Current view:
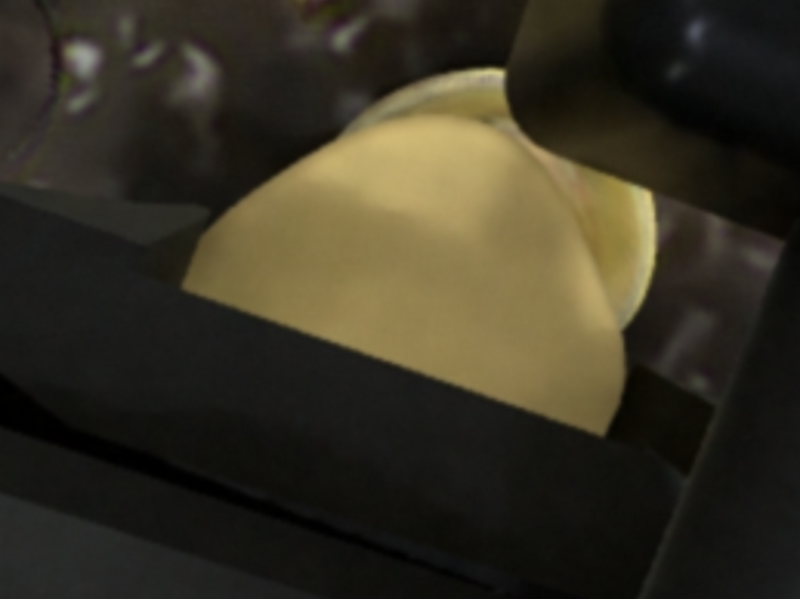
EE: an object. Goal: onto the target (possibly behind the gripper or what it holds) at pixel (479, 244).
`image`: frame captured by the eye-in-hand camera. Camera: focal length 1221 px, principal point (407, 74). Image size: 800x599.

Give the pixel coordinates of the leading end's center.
(407, 328)
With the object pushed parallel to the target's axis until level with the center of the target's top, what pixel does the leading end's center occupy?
(408, 314)
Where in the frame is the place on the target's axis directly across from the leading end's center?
(480, 256)
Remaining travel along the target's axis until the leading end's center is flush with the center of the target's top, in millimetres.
4.7 mm
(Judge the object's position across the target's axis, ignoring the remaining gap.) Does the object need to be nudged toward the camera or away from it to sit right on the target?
Toward it
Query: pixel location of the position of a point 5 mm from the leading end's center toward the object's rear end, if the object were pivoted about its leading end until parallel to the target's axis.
(407, 343)
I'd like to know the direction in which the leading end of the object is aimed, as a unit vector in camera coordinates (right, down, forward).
[0.01, -0.29, 0.96]
